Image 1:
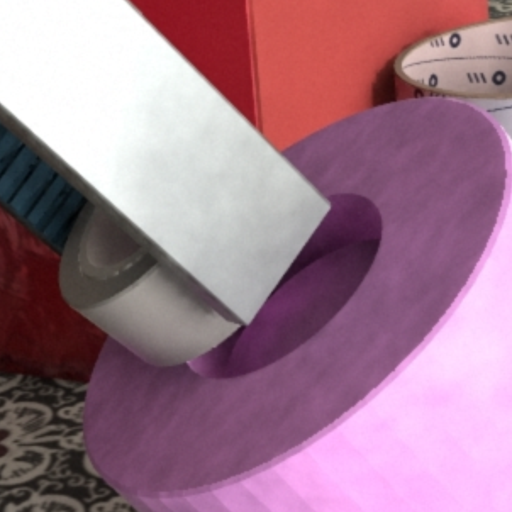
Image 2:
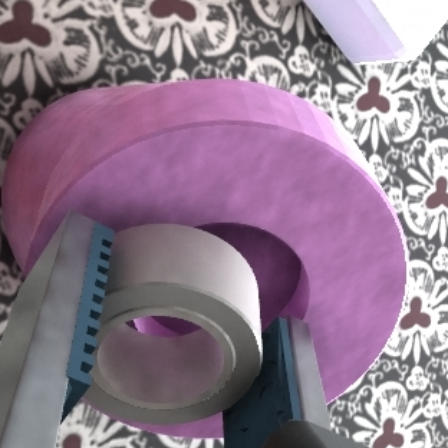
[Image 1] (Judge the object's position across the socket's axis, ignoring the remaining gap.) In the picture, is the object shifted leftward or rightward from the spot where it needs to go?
It's shifted leftward.

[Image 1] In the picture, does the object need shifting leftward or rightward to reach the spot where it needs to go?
It needs shifting rightward.

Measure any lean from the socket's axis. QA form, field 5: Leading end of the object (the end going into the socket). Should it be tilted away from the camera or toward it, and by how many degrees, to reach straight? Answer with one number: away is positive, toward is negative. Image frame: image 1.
-2°

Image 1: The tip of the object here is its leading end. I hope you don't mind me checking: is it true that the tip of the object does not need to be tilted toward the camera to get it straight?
No

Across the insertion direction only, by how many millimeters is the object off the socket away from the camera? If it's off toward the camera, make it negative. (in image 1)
+11.5 mm

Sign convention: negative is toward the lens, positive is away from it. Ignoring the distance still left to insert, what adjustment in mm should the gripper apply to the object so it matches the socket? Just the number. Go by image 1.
-11.5

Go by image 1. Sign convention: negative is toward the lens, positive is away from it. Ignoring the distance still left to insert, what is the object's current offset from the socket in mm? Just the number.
11.5

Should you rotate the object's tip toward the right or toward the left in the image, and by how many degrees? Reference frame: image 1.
Toward the left, 7°

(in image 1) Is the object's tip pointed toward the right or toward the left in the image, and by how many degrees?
Toward the right, 7°

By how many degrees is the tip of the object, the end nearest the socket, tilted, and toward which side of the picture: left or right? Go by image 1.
7° to the right
